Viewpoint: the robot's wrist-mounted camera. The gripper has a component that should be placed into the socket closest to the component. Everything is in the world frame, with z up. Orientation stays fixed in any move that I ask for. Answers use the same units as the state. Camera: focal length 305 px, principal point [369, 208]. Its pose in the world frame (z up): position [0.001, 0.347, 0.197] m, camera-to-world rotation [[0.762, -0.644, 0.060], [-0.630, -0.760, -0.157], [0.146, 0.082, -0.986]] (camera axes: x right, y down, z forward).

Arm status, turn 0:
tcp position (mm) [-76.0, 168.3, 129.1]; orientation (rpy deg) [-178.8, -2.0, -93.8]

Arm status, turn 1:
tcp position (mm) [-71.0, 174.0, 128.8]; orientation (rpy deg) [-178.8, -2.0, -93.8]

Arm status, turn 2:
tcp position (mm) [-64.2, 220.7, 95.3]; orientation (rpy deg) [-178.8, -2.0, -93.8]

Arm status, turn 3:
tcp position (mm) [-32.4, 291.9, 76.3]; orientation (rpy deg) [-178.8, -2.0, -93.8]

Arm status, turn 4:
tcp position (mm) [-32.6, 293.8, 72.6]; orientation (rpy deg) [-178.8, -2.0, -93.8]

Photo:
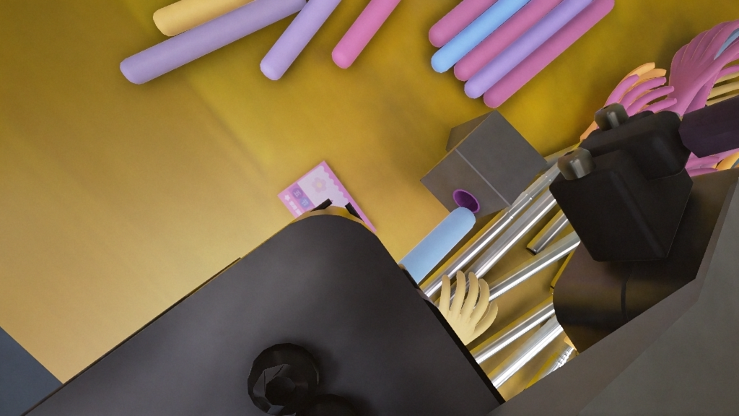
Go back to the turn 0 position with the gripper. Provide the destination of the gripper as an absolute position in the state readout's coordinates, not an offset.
[-76.0, 168.3, 129.1]

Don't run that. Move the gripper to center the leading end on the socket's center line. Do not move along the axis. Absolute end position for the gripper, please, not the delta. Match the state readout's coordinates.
[-32.7, 299.0, 72.2]
